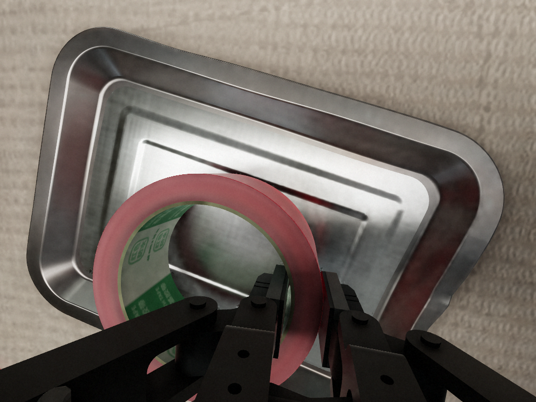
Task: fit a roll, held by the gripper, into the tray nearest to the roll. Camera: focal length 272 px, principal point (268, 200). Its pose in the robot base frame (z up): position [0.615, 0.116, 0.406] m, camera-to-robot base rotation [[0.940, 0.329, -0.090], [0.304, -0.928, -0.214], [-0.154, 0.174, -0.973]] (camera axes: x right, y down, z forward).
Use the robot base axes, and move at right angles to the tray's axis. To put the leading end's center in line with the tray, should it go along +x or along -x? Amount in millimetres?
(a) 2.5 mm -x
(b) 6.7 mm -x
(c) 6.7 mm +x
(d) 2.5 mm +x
b
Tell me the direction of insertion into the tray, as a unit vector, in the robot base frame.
[0.00, 0.00, -1.00]
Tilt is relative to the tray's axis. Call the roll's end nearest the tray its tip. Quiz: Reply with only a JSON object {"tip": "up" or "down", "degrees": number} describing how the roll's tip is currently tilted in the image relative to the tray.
{"tip": "down", "degrees": 4.3}
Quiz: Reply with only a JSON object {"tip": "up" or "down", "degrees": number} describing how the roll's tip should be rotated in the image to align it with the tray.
{"tip": "up", "degrees": 4.3}
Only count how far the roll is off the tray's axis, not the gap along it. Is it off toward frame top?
No
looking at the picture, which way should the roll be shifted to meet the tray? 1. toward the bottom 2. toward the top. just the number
2
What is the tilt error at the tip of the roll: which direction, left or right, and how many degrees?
Left, 1.7°
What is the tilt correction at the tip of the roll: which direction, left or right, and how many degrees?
Right, 1.7°
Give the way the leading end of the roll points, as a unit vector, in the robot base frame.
[-0.01, -0.08, -1.00]
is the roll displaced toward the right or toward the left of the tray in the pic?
toward the right
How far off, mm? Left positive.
-3.4 mm
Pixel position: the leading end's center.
(228, 260)
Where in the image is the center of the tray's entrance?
(224, 238)
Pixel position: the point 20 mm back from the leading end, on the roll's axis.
(218, 272)
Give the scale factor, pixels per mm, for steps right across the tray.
1.6
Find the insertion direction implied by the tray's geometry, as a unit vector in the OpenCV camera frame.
[0.15, -0.17, 0.97]
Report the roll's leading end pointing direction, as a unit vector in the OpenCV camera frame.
[0.12, -0.10, 0.99]
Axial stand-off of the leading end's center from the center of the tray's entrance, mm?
4.5 mm
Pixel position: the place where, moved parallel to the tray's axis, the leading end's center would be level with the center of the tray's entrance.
(230, 257)
